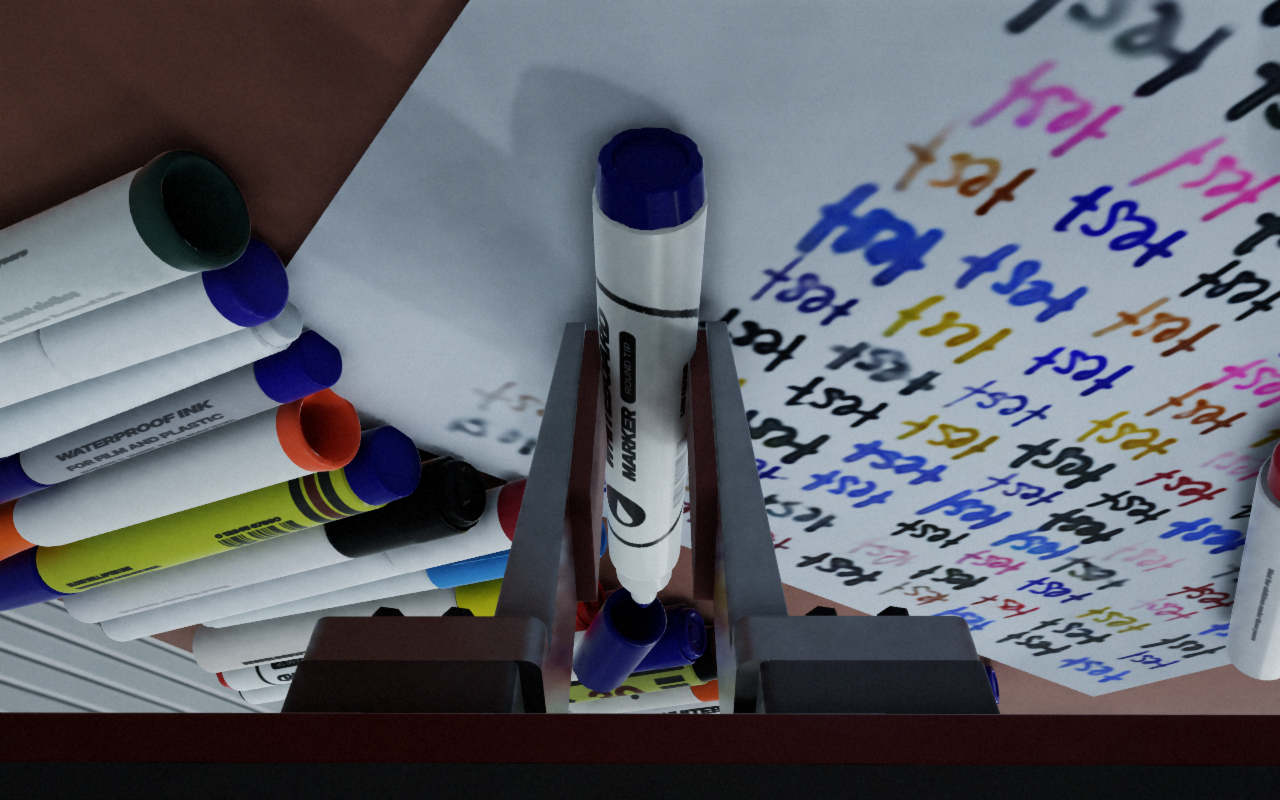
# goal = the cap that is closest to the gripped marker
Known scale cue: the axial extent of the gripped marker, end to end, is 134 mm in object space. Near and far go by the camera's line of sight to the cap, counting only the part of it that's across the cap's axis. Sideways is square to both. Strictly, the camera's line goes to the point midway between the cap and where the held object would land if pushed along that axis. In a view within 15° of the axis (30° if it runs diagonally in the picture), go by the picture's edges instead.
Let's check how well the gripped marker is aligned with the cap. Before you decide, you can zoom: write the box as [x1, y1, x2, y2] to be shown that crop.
[570, 520, 740, 690]
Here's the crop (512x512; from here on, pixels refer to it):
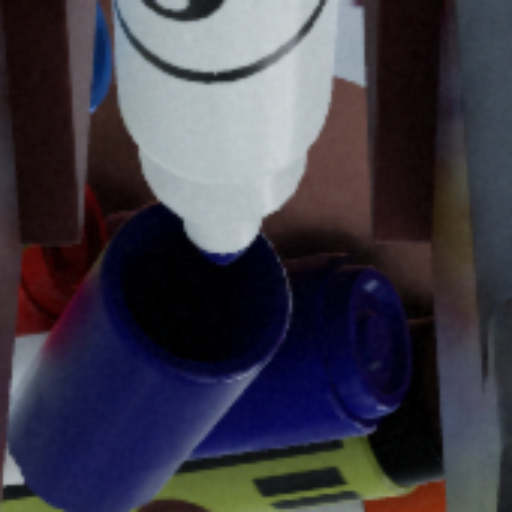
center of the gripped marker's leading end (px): (221, 256)
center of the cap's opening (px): (199, 285)
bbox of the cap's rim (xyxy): [121, 210, 276, 362]
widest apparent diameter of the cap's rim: 166 px
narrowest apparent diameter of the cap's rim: 142 px
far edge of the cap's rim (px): (241, 228)
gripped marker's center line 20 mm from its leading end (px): (223, 136)
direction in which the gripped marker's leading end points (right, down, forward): [0.00, 0.62, 0.79]
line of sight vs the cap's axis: 31.5 degrees
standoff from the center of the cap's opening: 5.3 mm
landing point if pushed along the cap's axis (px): (200, 285)
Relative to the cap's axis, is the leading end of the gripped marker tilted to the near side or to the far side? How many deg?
10.3 degrees to the far side
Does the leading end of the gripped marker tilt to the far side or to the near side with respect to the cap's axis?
far side
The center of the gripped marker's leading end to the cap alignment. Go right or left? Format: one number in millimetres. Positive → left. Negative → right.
0.1
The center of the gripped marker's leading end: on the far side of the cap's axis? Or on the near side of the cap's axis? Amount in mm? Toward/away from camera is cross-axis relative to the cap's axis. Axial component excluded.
0.1 mm to the far side
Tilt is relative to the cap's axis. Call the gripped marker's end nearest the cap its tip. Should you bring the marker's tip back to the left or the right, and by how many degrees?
The left, 15.2°
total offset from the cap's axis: 0.1 mm
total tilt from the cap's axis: 18.3 degrees
